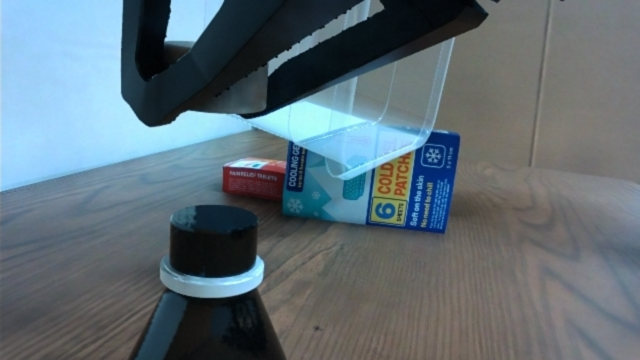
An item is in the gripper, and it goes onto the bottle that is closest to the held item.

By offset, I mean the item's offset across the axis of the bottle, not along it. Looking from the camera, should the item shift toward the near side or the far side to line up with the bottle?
Near side
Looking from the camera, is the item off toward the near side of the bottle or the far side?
Far side
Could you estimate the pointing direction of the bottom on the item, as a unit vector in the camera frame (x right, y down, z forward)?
[-0.11, 0.94, 0.31]
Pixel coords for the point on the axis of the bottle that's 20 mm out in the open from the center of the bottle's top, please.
(219, 148)
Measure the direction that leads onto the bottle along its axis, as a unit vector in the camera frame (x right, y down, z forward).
[-0.10, 0.97, 0.22]
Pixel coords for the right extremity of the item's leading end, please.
(265, 107)
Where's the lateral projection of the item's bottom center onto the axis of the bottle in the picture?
(221, 105)
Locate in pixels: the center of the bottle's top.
(215, 216)
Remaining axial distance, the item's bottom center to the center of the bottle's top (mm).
32.0 mm
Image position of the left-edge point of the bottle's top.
(170, 214)
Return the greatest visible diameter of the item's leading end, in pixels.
109 px
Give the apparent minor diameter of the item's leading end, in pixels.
19 px
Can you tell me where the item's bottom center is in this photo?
(212, 102)
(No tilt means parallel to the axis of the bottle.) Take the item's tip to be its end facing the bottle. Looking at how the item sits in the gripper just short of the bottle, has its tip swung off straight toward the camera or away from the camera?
Its tip has swung 5° away from the camera.
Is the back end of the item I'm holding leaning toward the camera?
Yes.
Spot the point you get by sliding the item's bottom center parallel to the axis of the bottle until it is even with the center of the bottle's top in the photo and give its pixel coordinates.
(207, 210)
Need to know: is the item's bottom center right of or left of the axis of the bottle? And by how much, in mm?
left, 2.5 mm
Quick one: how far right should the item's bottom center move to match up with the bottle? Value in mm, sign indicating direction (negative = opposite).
+2.5
